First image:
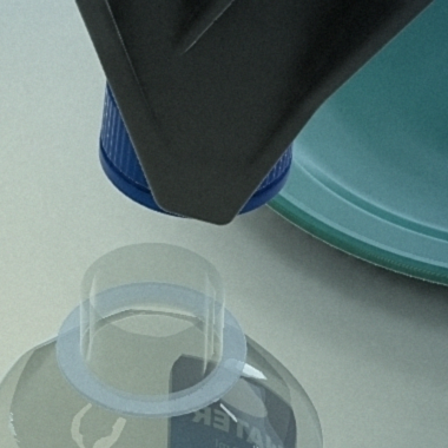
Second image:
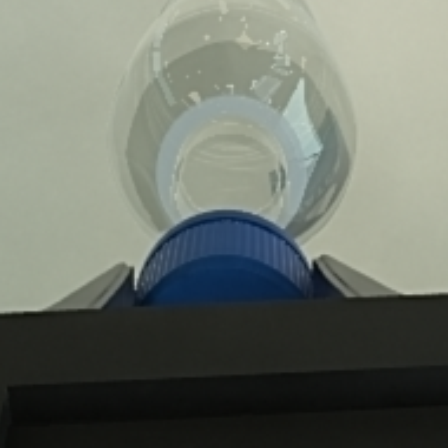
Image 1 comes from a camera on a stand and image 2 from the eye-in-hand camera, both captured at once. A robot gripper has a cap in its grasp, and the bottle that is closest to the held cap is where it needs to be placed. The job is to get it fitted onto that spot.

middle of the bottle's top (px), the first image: (152, 290)
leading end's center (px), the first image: (194, 157)
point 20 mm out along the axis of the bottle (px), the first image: (154, 198)
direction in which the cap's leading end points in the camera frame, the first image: [-0.04, 0.72, 0.69]
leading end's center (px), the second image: (226, 300)
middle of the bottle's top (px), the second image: (230, 195)
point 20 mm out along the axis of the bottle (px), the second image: (228, 240)
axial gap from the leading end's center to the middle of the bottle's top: 28 mm
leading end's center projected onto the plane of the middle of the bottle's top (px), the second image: (228, 228)
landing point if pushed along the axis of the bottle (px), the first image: (190, 288)
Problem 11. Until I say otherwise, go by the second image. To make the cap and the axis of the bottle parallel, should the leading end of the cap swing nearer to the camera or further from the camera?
further
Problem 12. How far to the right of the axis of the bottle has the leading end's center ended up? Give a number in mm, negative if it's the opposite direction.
0
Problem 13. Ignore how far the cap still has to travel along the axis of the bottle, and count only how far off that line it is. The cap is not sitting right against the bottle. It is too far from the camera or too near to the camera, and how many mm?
Too far from the camera, by 6 mm.
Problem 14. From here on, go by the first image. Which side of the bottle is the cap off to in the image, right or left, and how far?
Right, 6 mm
